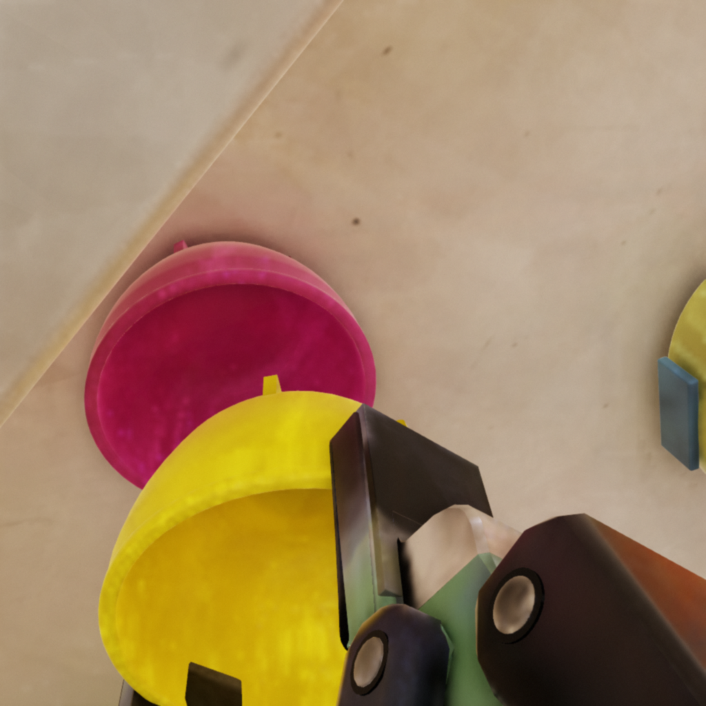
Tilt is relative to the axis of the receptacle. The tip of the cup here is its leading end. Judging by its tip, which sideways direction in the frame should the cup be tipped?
Left

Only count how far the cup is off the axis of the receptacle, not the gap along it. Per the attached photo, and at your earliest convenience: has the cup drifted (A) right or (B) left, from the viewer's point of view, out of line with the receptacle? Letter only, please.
A

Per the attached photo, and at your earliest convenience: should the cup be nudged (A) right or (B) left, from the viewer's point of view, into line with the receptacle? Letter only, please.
B

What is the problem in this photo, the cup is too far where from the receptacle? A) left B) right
B

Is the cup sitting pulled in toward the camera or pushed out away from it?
Pushed out away from the camera, 0.9 mm.

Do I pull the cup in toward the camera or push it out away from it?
Pull it in toward the camera, 0.9 mm.
